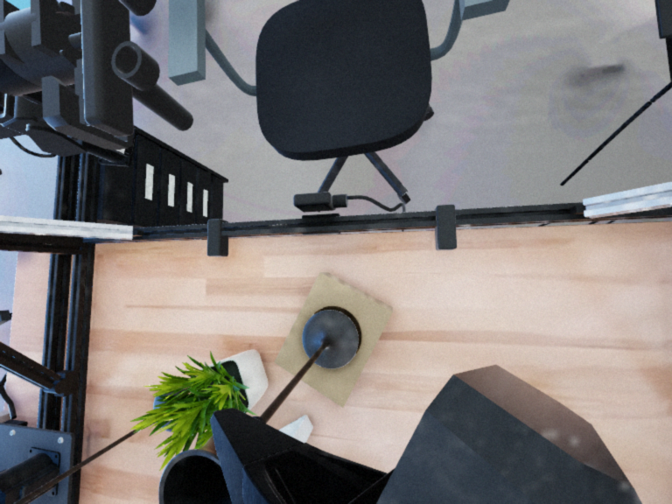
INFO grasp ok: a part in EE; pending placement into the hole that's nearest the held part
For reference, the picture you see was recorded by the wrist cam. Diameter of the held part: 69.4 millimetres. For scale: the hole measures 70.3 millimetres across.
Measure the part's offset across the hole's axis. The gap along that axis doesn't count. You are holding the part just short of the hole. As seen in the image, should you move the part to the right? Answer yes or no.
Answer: Yes
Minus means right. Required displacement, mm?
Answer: -3.1 mm
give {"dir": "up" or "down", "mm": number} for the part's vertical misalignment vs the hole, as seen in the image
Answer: {"dir": "down", "mm": 3.7}
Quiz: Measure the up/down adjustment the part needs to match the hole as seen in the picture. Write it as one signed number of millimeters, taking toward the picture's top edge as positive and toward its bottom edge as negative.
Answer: +3.7 mm
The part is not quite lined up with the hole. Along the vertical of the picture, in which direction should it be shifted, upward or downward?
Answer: Upward
